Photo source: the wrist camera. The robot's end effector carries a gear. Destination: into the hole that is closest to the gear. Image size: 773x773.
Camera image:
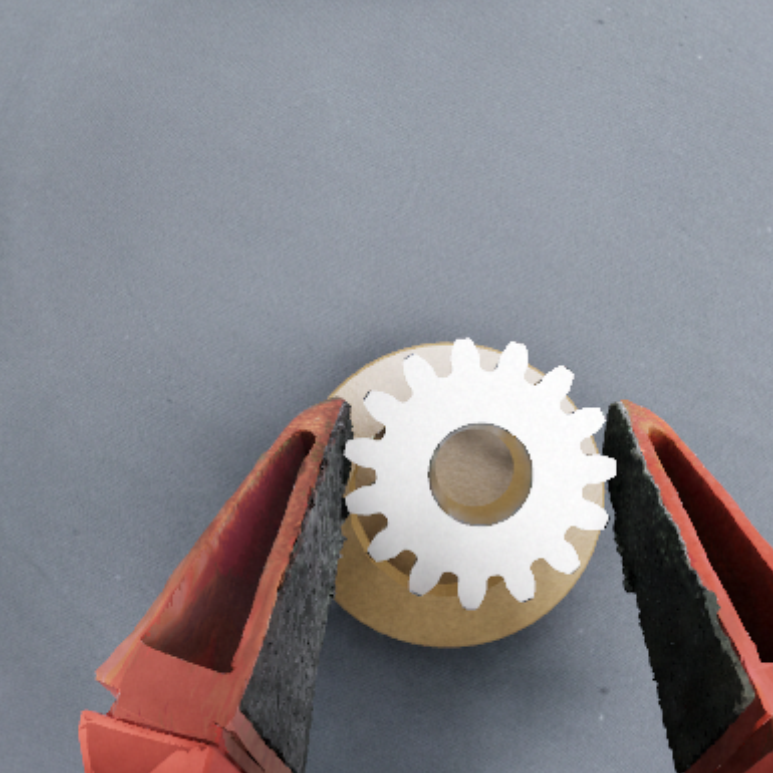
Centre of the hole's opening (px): (450, 501)

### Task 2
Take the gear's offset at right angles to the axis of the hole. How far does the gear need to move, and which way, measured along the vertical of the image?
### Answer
10.6 mm toward the bottom

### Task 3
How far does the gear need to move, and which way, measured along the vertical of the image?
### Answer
10.6 mm toward the bottom
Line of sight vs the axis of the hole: 10°
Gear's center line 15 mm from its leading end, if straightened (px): (482, 476)

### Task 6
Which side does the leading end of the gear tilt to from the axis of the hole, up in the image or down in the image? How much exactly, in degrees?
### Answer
3° down

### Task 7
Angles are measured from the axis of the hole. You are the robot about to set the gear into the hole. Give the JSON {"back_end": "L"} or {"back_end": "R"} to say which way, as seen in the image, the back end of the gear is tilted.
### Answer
{"back_end": "L"}

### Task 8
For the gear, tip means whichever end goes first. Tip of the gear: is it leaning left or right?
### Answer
Right.
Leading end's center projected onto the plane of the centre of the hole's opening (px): (465, 457)
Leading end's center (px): (474, 467)
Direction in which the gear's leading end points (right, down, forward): [-0.03, 0.20, 0.98]
